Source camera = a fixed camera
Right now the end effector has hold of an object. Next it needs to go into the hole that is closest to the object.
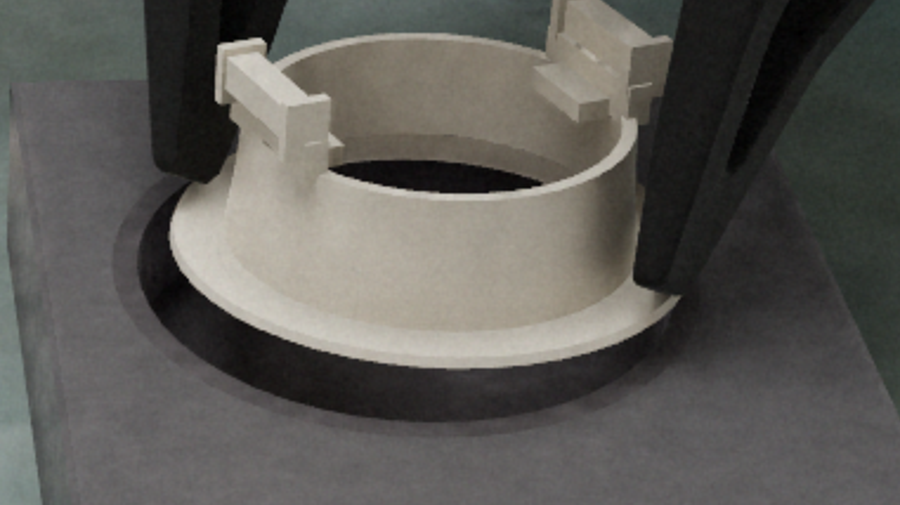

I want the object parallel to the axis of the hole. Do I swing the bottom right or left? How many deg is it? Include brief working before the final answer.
Bottom at (428, 249)
20 mm back along its center line: (441, 97)
If it were straight, that would be at (442, 104)
The difference has a component of 2.3 px left
At about 8.63 px/mm, that's 2.3 / 8.63 = 0.3 mm
Its top leans asin(0.3 / 20) = 1° that way, so its bottom points right
So: 1° left

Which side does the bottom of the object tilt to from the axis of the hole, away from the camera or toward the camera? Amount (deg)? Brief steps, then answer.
If it were straight, the object would be seen about 58° from end-on
It's seen about 63° from end-on
Its top leans 63 - 58 = 5° away from the camera, so its bottom points toward the camera
So: 5° toward

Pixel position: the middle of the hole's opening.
(403, 270)

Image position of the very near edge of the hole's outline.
(388, 420)

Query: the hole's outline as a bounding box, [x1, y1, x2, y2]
[138, 136, 673, 421]

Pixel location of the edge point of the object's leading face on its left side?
(170, 229)

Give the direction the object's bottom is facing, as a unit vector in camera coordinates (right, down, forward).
[-0.01, 0.86, 0.52]

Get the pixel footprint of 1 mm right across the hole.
8.4

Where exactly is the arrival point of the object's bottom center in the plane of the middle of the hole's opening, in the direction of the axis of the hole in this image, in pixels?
(426, 269)

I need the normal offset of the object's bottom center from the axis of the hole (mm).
2.7
